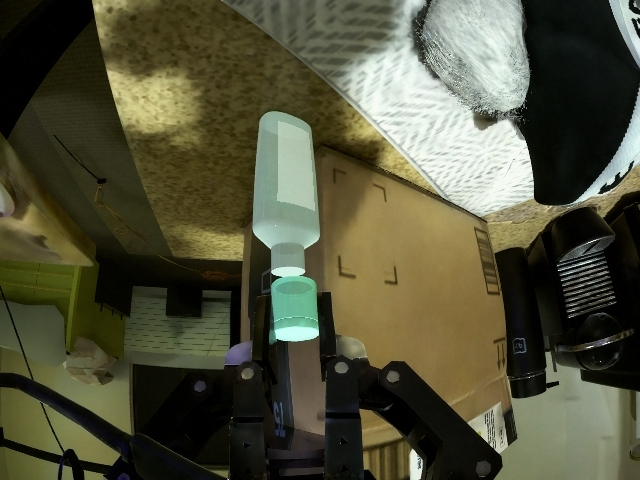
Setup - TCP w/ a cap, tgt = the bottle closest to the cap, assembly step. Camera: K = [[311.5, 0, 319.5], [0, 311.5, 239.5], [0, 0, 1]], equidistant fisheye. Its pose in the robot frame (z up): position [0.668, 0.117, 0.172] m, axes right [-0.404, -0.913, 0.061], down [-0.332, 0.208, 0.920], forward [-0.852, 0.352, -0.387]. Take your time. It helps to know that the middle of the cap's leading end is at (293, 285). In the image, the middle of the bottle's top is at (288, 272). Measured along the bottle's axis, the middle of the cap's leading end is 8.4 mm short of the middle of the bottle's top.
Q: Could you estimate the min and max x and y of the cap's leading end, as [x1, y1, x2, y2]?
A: [271, 275, 316, 295]
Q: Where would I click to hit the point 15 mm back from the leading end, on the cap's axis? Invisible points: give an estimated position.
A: (294, 314)
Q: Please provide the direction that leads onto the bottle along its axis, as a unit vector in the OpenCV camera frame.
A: [-0.06, -0.92, 0.39]
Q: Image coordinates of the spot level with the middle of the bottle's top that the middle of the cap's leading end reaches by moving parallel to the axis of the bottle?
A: (293, 269)
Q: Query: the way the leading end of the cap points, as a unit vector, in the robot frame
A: [-0.18, 0.10, -0.98]
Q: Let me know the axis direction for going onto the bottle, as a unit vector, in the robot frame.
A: [0.00, 0.00, -1.00]
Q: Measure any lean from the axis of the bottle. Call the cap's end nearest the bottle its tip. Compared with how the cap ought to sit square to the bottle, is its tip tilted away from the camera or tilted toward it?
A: Away from the camera
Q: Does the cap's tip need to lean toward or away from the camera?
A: It needs to lean toward the camera.
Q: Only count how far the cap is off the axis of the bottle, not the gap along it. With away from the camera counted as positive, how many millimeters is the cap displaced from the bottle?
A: -3 mm
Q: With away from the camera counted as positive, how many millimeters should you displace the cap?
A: 3 mm
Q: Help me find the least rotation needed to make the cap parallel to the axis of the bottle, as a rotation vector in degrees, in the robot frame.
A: [-6, -10, 0]
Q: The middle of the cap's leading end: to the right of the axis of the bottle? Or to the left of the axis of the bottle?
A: right
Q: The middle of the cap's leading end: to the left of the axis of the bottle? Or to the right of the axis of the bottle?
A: right
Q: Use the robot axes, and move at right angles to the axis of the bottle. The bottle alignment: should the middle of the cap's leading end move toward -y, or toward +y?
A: +y
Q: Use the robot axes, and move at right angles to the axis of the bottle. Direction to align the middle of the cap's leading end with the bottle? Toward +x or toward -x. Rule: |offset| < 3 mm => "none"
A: none
